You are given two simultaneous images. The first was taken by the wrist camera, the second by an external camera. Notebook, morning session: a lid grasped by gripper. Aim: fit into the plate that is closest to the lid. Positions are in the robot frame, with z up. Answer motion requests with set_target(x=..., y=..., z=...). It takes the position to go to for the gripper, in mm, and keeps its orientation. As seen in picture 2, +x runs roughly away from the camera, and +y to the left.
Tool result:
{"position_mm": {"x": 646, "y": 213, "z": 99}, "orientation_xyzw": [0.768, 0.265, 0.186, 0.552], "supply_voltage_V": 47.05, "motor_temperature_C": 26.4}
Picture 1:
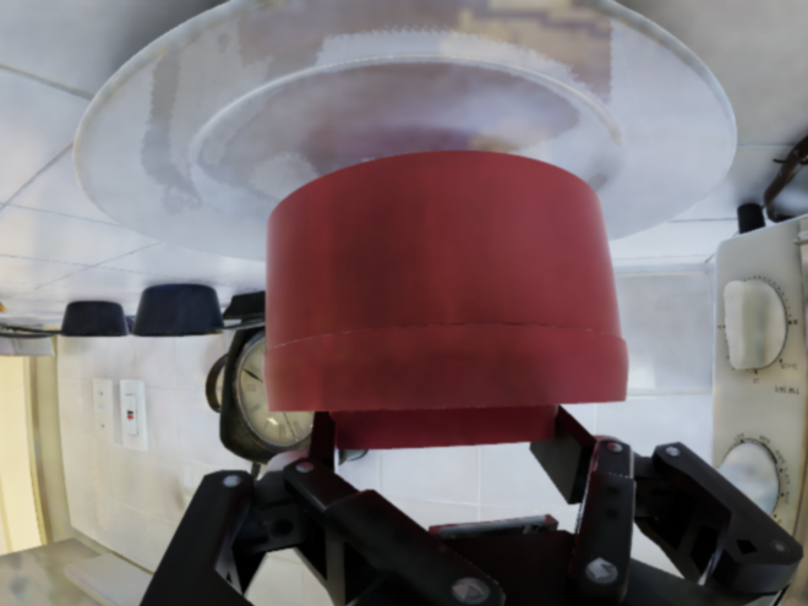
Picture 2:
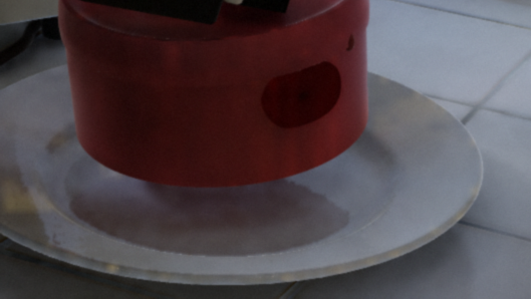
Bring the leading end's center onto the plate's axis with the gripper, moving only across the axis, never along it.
set_target(x=632, y=213, z=99)
